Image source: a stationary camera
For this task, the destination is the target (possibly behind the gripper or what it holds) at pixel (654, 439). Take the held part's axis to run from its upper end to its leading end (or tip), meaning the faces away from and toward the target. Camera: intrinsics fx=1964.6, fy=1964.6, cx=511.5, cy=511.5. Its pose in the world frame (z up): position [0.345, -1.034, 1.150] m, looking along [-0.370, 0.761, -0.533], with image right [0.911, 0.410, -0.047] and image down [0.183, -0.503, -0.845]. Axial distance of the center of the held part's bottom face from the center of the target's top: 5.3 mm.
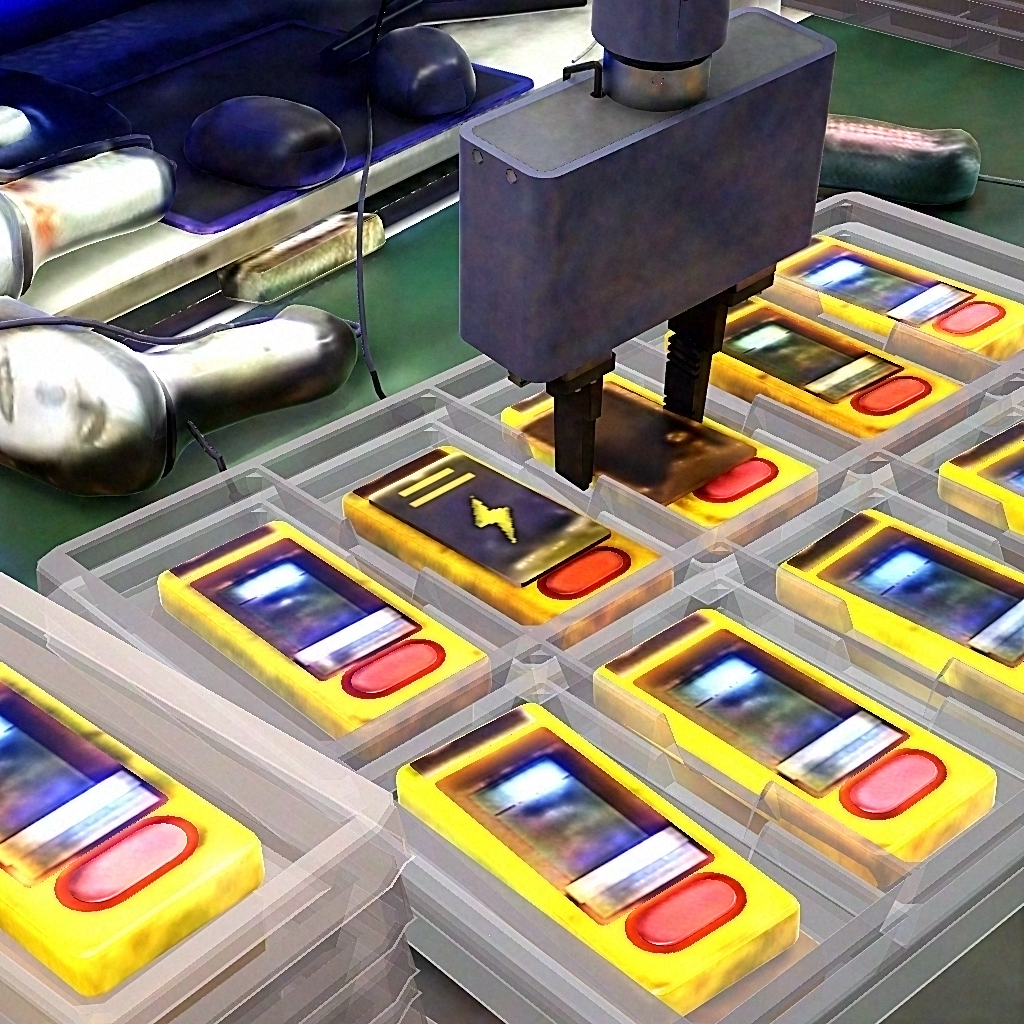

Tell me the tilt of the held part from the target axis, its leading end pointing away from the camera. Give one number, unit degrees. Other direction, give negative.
0
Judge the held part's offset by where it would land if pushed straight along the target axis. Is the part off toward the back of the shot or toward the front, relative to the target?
Toward the front
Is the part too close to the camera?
Yes.
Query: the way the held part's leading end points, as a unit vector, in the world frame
[0.03, 0.00, -1.00]
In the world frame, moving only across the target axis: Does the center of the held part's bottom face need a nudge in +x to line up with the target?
Yes
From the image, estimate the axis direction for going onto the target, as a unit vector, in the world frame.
[0.00, 0.00, -1.00]
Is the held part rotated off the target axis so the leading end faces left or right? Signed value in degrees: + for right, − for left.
2
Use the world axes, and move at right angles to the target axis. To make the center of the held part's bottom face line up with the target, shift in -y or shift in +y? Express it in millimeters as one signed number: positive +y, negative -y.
14.9
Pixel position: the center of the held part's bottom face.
[631, 443]
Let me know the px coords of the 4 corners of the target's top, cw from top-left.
[496, 410], [596, 363], [823, 469], [721, 527]
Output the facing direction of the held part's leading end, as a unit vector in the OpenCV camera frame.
[0.07, 0.85, 0.53]
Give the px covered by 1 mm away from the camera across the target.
1.2
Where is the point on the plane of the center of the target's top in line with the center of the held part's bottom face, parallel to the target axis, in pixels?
[632, 455]
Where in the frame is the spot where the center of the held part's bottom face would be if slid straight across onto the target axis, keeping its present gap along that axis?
[654, 427]
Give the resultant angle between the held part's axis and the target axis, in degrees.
2°
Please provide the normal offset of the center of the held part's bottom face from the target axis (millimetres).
15.4 mm
